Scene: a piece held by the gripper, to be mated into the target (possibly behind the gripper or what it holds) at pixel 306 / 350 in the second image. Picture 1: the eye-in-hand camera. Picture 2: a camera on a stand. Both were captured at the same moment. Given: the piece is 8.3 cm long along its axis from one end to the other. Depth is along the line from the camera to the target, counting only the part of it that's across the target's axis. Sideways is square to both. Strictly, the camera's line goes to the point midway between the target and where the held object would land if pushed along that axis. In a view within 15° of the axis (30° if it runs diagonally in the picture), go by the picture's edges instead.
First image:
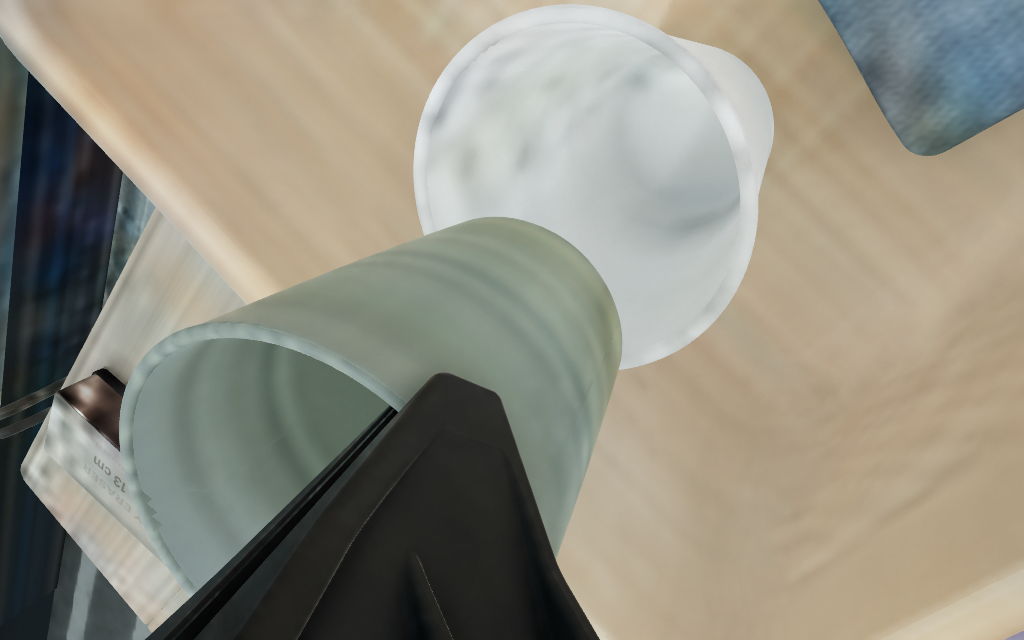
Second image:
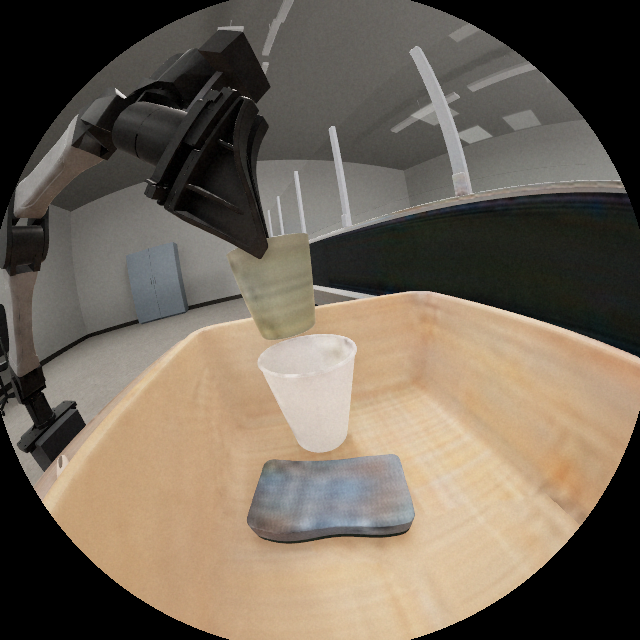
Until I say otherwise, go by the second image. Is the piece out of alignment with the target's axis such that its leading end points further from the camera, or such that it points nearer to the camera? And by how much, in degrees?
Nearer, 1.4 deg

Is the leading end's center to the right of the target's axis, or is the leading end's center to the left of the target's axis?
Left

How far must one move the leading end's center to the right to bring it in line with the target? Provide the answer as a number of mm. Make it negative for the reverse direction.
12.3

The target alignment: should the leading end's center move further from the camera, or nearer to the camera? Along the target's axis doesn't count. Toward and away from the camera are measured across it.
Nearer

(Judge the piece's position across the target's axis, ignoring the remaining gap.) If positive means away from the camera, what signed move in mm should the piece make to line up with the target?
-23.6 mm

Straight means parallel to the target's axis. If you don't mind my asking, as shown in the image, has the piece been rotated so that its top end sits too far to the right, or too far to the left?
Its top end sits 5.0° too far to the left.
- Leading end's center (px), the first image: [517, 320]
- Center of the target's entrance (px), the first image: [566, 202]
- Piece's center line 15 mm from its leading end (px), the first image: [489, 349]
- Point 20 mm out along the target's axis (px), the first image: [528, 224]
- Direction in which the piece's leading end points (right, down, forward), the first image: [0.42, -0.43, 0.80]
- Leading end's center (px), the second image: [289, 330]
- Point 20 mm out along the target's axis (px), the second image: [302, 329]
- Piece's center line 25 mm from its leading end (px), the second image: [282, 305]
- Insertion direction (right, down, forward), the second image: [0.13, 0.96, 0.26]
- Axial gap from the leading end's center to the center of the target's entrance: 14.4 mm
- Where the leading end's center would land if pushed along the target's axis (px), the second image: [291, 344]
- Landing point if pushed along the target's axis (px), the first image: [543, 300]

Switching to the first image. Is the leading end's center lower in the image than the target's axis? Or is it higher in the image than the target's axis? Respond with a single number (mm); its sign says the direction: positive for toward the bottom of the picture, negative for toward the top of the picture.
16.8

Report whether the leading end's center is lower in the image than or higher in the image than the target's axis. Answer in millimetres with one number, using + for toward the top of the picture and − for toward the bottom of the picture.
-16.8
